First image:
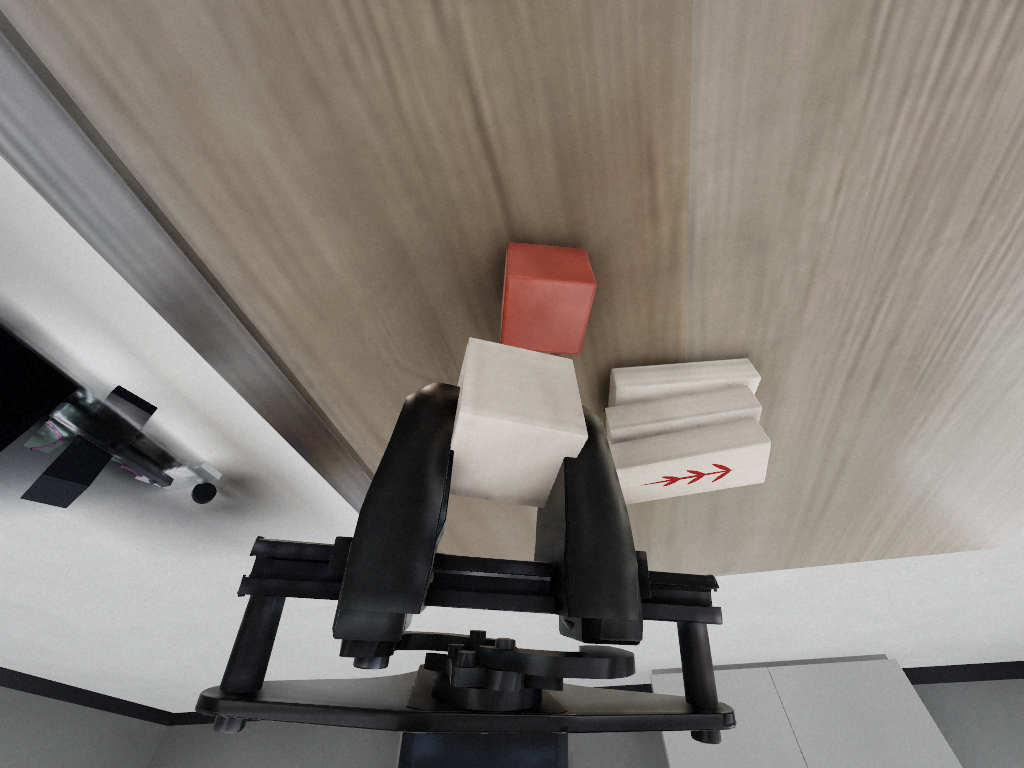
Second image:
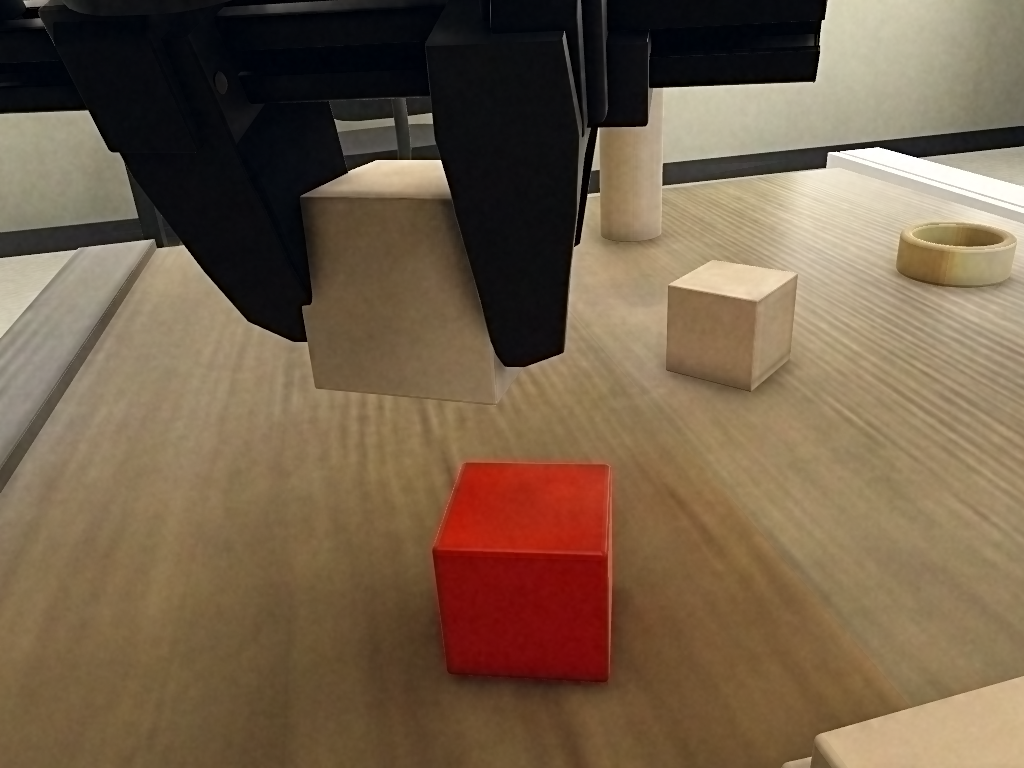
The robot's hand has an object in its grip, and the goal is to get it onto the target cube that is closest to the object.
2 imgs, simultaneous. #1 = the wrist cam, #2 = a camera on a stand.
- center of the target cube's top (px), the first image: (545, 318)
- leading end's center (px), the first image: (508, 387)
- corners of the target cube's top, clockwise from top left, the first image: (505, 275), (598, 283), (580, 356), (499, 350)
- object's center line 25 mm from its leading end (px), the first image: (508, 455)
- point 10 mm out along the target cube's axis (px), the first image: (547, 335)
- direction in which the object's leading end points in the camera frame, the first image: [-0.01, -0.64, 0.77]
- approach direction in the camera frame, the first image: [0.00, -0.66, 0.75]
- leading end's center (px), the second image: (439, 359)
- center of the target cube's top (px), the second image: (527, 502)
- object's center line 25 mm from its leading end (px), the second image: (424, 201)
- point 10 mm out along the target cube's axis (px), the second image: (524, 453)
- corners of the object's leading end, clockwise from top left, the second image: (313, 389), (395, 323), (550, 333), (496, 407)
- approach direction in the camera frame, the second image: [0.06, 0.90, 0.43]
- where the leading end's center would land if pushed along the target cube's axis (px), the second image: (456, 518)
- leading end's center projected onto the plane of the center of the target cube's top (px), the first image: (509, 329)
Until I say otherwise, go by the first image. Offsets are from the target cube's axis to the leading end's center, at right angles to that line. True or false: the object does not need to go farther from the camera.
True
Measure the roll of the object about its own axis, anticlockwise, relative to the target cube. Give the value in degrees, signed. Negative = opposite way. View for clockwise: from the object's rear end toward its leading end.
-9.9
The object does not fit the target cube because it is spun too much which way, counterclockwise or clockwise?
clockwise
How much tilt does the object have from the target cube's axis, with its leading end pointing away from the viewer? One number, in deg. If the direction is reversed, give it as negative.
1.0
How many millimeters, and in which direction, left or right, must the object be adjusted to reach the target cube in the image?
13 mm, right
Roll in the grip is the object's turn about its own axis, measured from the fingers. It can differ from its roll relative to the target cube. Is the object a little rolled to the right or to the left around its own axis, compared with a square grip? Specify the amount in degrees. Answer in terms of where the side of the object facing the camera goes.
right, 5.6°
